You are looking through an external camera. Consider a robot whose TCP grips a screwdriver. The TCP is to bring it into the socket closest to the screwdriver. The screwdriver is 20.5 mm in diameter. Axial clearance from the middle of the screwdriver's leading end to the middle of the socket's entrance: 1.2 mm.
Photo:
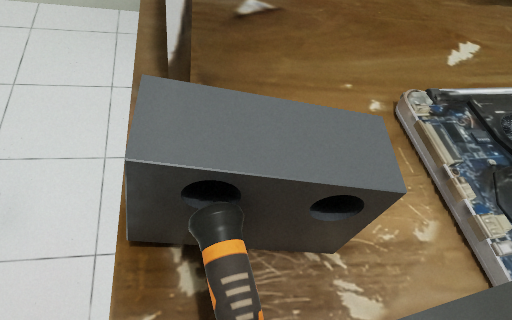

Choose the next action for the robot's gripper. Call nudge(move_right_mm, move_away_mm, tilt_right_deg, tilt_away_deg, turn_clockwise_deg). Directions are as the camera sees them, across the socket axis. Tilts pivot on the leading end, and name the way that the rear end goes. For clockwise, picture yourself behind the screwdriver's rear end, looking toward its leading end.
nudge(-0.7, -5.0, -14, -5, 0)
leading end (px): (212, 205)
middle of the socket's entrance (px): (211, 196)
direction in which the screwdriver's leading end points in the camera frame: [-0.28, -0.84, 0.46]
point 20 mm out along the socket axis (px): (209, 249)
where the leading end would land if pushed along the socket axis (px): (212, 202)
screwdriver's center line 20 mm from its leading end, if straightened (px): (211, 258)
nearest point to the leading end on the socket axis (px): (211, 199)
